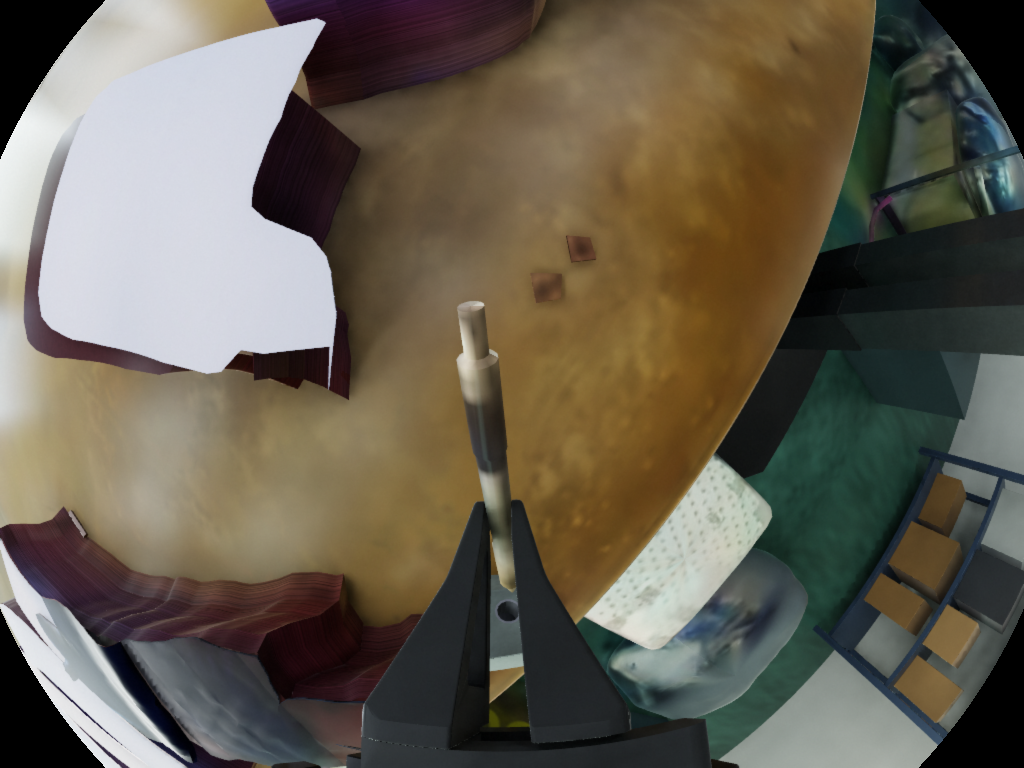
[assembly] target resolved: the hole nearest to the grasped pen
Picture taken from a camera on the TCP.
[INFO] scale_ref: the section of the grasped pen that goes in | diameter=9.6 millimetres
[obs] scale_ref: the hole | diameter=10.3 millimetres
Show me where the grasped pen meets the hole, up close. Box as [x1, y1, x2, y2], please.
[460, 550, 560, 650]
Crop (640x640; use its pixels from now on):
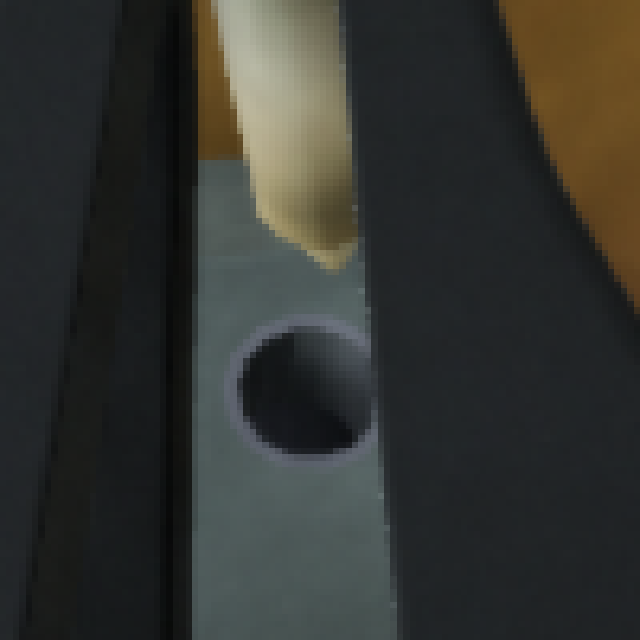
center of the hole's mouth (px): x=310, y=391
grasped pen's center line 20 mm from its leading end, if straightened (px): x=357, y=161
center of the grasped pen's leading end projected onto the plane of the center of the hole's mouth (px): x=335, y=268
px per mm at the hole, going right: 14.1
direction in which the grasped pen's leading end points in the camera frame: [0.07, 0.82, 0.57]
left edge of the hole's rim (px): x=239, y=377

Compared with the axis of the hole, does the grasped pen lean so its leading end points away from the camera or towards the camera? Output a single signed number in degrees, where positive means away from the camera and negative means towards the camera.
-1.8
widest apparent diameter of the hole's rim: 145 px
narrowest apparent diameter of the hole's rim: 127 px
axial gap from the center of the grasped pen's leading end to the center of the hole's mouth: 0.8 mm

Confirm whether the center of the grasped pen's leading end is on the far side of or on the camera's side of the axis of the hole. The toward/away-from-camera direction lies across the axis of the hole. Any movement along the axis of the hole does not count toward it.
far side

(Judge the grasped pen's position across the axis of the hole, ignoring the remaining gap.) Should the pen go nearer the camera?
Yes
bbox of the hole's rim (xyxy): [238, 327, 382, 456]

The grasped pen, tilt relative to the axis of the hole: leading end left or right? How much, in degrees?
right, 8.3°
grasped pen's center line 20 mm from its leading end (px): x=316, y=146
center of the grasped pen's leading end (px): x=335, y=264
